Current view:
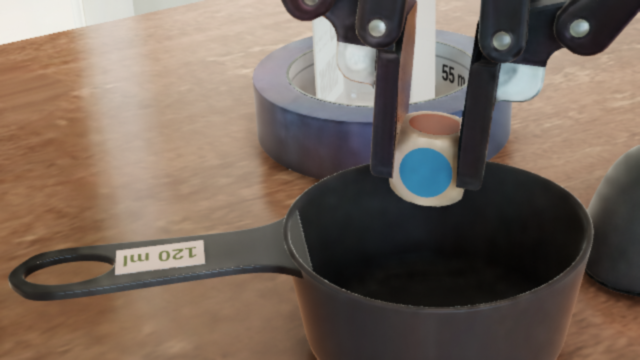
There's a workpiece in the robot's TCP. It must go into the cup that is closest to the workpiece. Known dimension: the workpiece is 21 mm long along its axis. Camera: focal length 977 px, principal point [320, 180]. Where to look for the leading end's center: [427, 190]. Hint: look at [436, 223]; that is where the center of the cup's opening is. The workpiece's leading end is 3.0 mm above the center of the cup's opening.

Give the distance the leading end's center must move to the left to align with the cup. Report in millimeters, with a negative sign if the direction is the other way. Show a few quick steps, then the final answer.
Leading end at [427, 190], cup at [436, 223]
Gap along the axis ≈ 3.0 mm
Pushed straight in, it lands at [427, 199]
Its miss has a component of 9.2 px to the left
Scale that way ≈ 3.5 px/mm
Offset = 9.2 / 3.5 = 2.6 mm
So: -2.6
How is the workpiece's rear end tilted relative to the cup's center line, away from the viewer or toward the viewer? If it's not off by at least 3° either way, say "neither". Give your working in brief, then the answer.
If it were straight, the workpiece would be seen about 61° from end-on
It's seen about 63° from end-on
Its rear end leans 63 - 61 = 2° away from the viewer, so its leading end points toward the viewer
So: neither
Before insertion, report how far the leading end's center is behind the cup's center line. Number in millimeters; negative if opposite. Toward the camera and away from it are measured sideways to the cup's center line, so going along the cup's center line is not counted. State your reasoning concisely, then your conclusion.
Leading end at [427, 190], cup at [436, 223]
Gap along the axis ≈ 3.0 mm
Pushed straight in, it lands at [427, 199]
Its miss has a component of 24.1 px away from the viewer
Scale that way ≈ 1.74 px/mm
Offset = 24.1 / 1.74 = 13.9 mm
So: +13.9
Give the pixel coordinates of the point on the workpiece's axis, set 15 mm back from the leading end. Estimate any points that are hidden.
[433, 144]
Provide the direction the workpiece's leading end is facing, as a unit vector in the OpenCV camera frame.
[-0.06, 0.89, 0.45]
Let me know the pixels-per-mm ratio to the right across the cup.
3.6
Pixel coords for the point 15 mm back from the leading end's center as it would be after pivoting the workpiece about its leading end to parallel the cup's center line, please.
[427, 144]
